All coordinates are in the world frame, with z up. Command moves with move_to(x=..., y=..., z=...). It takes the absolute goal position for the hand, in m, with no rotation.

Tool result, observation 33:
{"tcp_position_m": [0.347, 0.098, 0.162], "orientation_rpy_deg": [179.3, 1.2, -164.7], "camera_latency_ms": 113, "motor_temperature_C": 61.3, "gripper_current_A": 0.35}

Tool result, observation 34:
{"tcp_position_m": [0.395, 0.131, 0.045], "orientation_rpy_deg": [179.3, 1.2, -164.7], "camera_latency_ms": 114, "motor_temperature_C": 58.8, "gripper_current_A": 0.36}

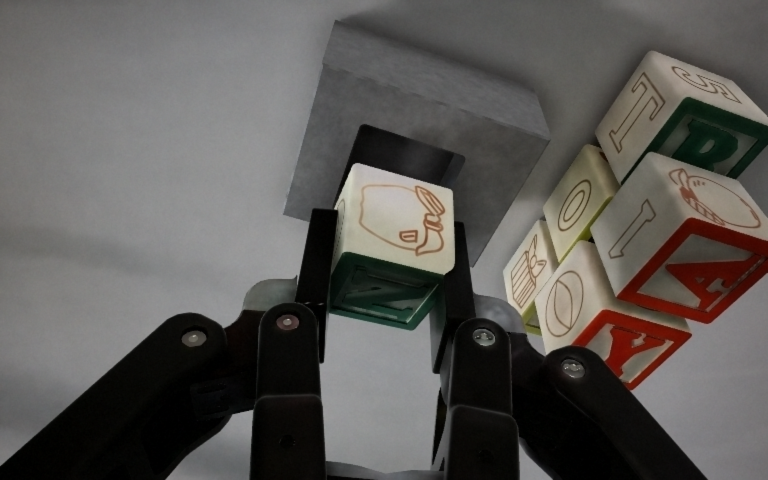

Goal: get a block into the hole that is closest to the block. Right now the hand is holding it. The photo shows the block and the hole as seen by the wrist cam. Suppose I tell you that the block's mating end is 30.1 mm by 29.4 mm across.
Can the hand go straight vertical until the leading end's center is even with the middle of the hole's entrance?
move_to(x=0.395, y=0.131, z=0.040)
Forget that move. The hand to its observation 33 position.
move_to(x=0.347, y=0.098, z=0.162)
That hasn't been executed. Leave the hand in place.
move_to(x=0.395, y=0.131, z=0.045)
